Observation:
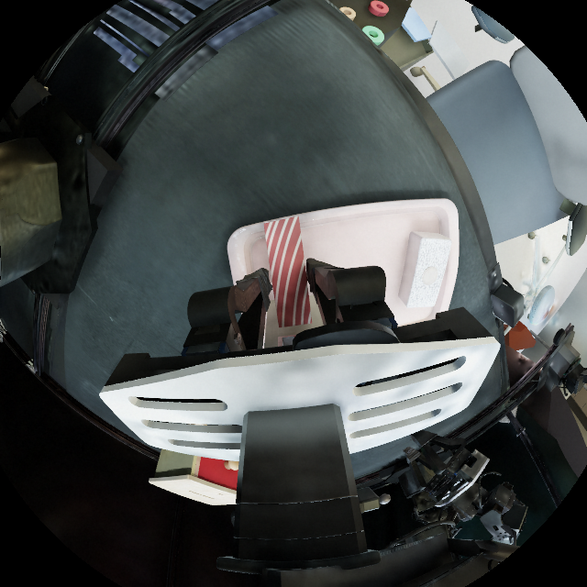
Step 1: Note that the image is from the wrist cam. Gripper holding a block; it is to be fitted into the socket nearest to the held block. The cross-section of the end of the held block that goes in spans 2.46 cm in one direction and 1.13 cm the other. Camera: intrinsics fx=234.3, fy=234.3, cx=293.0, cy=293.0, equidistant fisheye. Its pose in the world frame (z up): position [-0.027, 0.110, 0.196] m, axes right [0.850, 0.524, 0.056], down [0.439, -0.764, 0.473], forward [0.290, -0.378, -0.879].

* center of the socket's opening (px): [300, 341]
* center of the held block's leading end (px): [295, 323]
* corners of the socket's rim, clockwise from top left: [282, 337], [318, 333], [321, 345], [282, 349]
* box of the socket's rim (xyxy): [282, 333, 321, 349]
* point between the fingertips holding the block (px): [288, 271]
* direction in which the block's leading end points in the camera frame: [0.14, 0.97, 0.20]
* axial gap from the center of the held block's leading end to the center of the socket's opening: 6 mm
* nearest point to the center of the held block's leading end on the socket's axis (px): [300, 334]
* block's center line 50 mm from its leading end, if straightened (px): [286, 260]
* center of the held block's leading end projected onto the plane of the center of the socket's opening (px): [296, 329]

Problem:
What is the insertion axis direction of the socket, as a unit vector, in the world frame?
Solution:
[0.62, -0.79, 0.00]

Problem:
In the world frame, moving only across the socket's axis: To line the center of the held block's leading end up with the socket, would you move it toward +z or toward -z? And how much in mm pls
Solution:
+z, 14 mm

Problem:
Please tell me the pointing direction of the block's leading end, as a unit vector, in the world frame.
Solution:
[0.60, -0.74, 0.29]

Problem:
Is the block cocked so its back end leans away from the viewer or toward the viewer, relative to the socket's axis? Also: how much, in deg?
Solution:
away, 17°

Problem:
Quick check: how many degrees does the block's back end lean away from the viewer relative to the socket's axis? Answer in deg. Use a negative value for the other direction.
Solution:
17

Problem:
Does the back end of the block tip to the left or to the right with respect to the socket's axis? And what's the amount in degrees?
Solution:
left, 1°

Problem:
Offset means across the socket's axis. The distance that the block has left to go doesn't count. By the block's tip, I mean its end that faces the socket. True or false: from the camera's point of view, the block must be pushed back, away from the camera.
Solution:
False

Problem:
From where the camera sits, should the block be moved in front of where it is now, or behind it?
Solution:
in front
